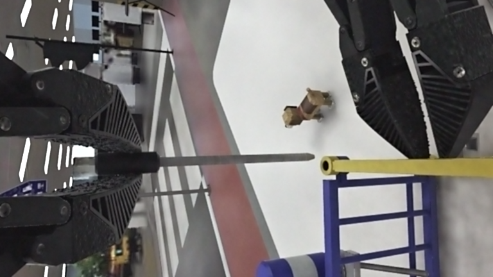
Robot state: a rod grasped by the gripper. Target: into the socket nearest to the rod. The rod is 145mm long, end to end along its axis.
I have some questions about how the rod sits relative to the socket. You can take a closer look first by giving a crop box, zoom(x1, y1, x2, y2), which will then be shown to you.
zoom(260, 120, 360, 220)
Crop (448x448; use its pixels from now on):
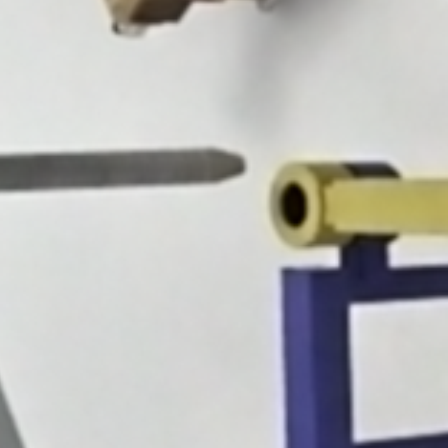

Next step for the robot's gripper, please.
Shift the rod 7 mm toward the bottom of the picture and 5 mm nearer to the camera. Then push it straight in.
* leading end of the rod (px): [240, 165]
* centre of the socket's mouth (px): [293, 205]
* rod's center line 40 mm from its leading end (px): [17, 172]
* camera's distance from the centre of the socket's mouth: 25.3 cm
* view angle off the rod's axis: 56°
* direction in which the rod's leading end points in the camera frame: [0.92, -0.01, 0.39]
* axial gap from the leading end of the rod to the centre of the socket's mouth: 7 mm
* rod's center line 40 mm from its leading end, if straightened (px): [18, 169]
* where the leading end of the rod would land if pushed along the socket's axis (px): [273, 164]
